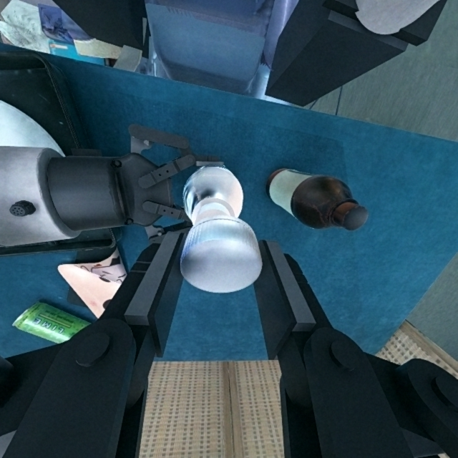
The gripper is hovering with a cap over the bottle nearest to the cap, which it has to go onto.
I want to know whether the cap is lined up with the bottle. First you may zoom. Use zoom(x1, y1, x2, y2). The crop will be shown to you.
zoom(170, 170, 300, 300)
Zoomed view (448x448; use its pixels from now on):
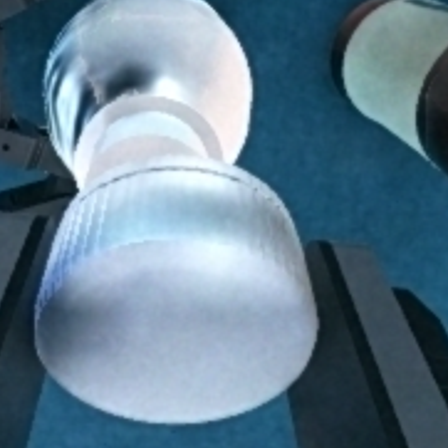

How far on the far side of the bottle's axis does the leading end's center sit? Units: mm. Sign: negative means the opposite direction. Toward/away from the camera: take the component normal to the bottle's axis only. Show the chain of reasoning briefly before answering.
Leading end at (178, 250), bottle at (150, 198)
Gap along the axis ≈ 31.1 mm
Pushed straight on, it lands at (170, 171)
Its miss has a component of 25.9 px towards the camera
Scale that way ≈ 4.95 px/mm
Offset = 25.9 / 4.95 = 5.2 mm
So: -5.2

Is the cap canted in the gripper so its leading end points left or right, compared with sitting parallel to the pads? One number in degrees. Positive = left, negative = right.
0

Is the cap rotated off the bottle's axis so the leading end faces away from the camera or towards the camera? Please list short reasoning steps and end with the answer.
Leading end at (178, 250)
10 mm back along its center line: (176, 306)
If it were straight, that would be at (181, 289)
The difference has a component of 18.4 px away from the camera
At about 6.94 px/mm, that's 18.4 / 6.94 = 2.7 mm
Its tail end leans asin(2.7 / 10) = 16° that way, so its leading end points towards the camera
So: Towards

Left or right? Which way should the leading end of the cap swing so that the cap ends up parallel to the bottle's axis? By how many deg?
Left, 4 degrees

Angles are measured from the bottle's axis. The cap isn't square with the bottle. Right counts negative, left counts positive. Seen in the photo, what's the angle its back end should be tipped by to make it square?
-4°
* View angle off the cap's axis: 44 degrees
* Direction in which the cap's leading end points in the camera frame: [-0.02, -0.63, 0.78]
